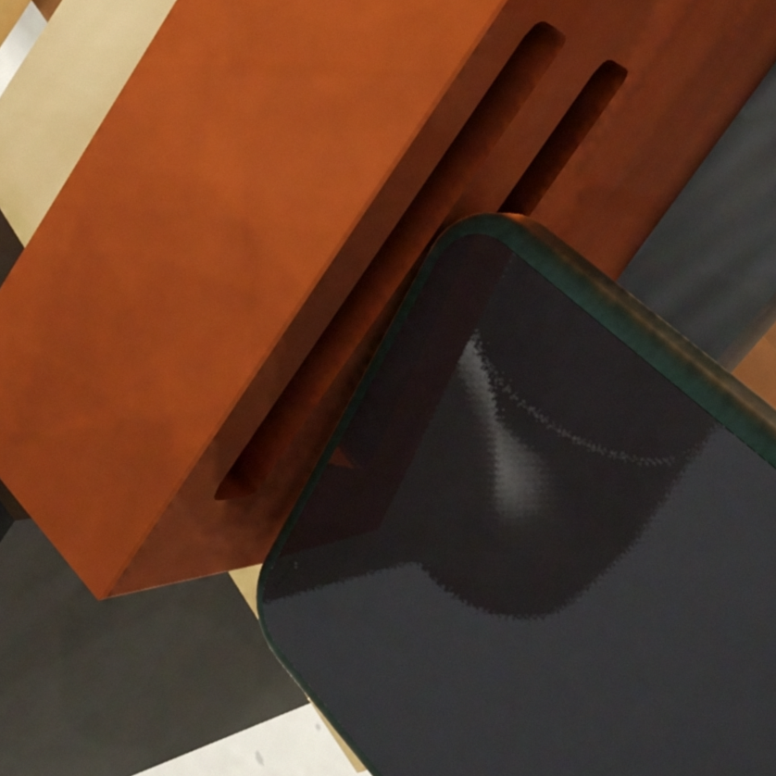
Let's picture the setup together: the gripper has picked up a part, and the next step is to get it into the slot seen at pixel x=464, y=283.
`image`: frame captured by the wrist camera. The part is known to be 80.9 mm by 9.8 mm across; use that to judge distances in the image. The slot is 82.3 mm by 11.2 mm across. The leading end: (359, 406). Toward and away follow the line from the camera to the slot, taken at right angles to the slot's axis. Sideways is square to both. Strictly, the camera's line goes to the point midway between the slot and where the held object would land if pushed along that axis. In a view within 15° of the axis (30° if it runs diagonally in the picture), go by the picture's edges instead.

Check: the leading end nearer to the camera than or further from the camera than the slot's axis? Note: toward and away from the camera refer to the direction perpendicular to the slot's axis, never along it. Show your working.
Leading end at (359, 406), slot at (464, 283)
Gap along the axis ≈ 1.8 mm
Pushed straight in, it lands at (351, 398)
Its miss has a component of 5.5 px nearer to the camera
Scale that way ≈ 2.55 px/mm
Offset = 5.5 / 2.55 = 2.2 mm
Answer: Nearer
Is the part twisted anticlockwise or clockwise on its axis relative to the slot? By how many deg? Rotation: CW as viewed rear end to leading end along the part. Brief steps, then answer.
Across its leading end, its midline runs from (266, 577) to (463, 215)
Matched to the slot, that would run from (243, 581) to (483, 218)
So it's rolled about 9° anticlockwise
Answer: 9 degrees anticlockwise
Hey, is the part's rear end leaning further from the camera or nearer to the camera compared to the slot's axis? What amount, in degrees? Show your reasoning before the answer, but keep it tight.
If it were straight, the part would be seen about 67° from end-on
It's seen about 62° from end-on
Its rear end leans 67 - 62 = 5° nearer to the camera, so its leading end points further from the camera
Answer: 5 degrees nearer
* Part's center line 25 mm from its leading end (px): (468, 516)
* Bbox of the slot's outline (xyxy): [303, 56, 631, 488]
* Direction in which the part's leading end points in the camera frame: [-0.65, -0.55, 0.53]
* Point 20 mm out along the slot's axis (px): (558, 364)
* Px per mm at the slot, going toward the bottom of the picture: 6.4
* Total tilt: 6 degrees
